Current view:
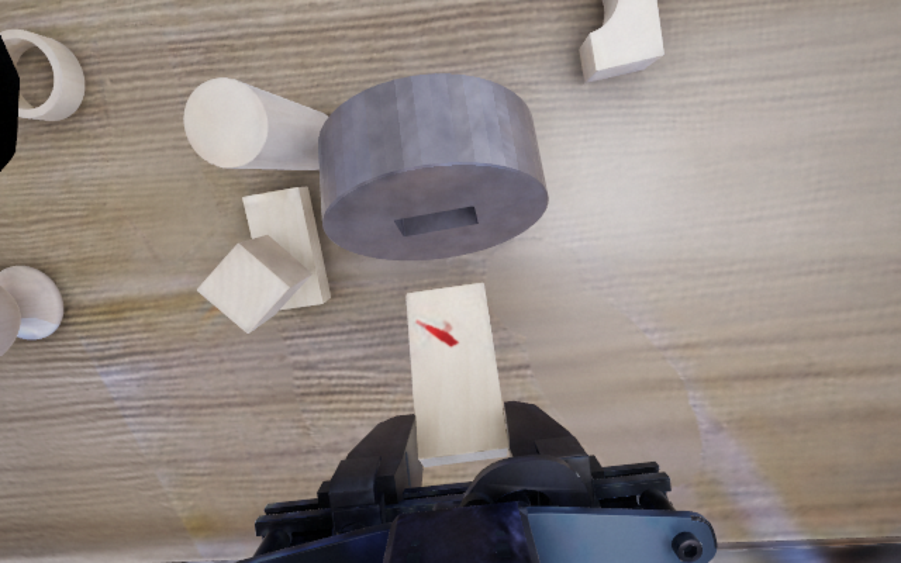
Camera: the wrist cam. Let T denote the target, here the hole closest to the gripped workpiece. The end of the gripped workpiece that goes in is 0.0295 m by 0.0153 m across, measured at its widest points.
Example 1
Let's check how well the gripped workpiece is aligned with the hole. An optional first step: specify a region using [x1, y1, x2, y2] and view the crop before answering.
[260, 100, 650, 490]
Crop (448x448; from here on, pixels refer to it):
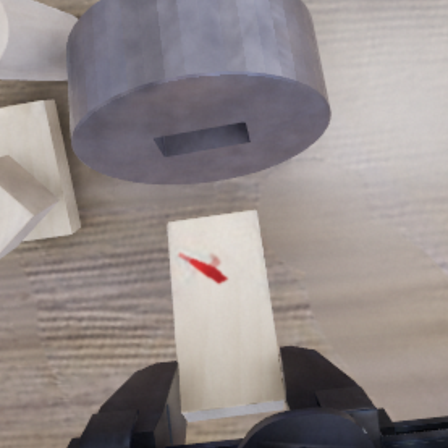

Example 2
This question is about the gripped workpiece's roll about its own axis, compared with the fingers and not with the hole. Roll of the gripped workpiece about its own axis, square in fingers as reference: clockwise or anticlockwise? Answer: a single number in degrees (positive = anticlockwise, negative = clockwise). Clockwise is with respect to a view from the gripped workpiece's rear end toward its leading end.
1

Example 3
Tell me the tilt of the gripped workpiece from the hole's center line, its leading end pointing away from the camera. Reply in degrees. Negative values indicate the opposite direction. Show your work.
If it were straight, the gripped workpiece would be seen about 74° from end-on
It's seen about 62° from end-on
Its rear end leans 74 - 62 = 12° nearer to the camera, so its leading end points further from the camera
Final answer: 12

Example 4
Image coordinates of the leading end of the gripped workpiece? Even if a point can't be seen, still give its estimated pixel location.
(213, 225)

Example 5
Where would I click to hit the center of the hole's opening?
(203, 140)

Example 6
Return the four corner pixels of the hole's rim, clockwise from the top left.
(152, 138), (245, 121), (250, 142), (164, 157)

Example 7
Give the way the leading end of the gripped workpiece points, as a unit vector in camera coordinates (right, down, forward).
[-0.11, -0.87, 0.49]

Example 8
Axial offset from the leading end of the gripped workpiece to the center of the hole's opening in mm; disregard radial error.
32.5 mm

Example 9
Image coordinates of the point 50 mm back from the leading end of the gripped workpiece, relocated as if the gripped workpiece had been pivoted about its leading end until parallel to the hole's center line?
(233, 379)

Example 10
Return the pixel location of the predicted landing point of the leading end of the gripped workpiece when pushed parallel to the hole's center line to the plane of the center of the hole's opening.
(202, 136)
